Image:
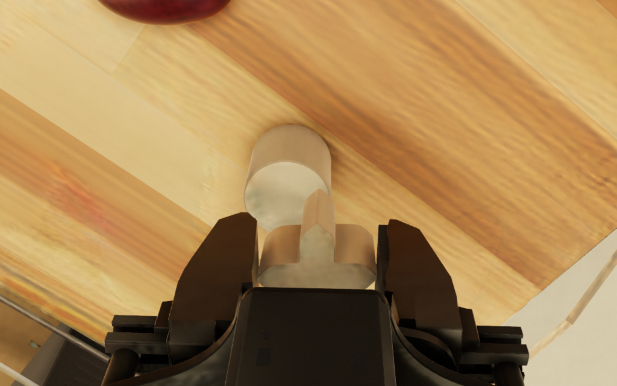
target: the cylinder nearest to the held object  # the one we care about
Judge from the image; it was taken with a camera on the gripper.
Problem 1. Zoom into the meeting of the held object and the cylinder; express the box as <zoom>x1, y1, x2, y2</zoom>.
<zoom>180, 120, 410, 350</zoom>
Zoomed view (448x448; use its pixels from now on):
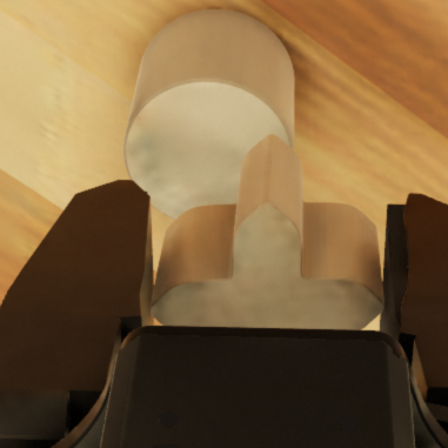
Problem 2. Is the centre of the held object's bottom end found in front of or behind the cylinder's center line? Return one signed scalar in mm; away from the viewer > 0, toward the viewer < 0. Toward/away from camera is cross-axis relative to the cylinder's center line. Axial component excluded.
+2.3
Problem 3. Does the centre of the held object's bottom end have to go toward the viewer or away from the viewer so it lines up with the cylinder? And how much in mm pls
Toward, 2.3 mm
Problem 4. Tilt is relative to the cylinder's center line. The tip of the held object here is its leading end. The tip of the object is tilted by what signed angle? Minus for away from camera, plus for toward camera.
-5°
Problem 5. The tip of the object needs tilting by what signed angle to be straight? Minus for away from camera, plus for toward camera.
+5°
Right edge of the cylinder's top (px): (294, 162)
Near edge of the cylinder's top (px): (212, 79)
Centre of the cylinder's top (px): (208, 156)
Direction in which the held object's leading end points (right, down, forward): [0.04, -0.40, 0.92]
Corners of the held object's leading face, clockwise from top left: (160, 232), (271, 128), (381, 228), (269, 325)
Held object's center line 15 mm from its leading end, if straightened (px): (268, 284)
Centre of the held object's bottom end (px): (270, 230)
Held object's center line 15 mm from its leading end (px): (268, 276)
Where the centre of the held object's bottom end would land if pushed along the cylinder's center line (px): (272, 172)
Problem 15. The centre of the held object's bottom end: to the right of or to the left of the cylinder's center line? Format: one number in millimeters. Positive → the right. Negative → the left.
+11.0
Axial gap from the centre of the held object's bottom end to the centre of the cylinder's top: 18.2 mm
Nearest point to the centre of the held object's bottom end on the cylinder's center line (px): (201, 212)
